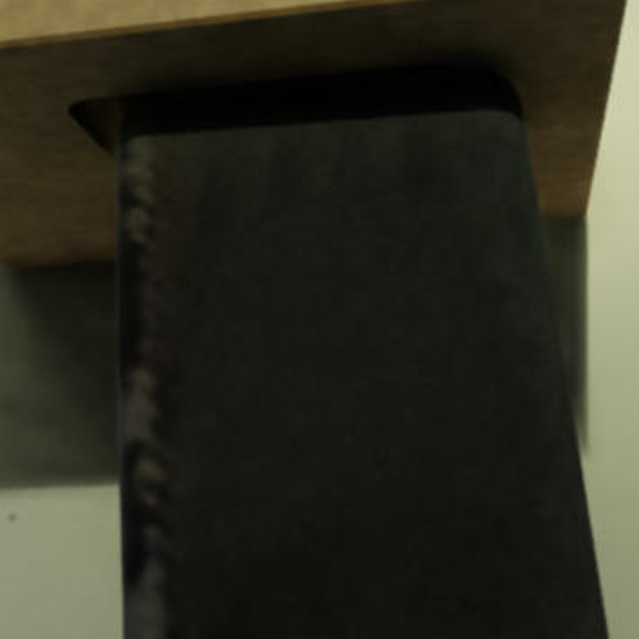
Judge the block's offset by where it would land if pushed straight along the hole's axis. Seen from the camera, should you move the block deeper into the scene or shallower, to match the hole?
Deeper
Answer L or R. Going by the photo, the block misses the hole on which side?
R
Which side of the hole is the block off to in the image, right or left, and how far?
Right, 5.2 mm
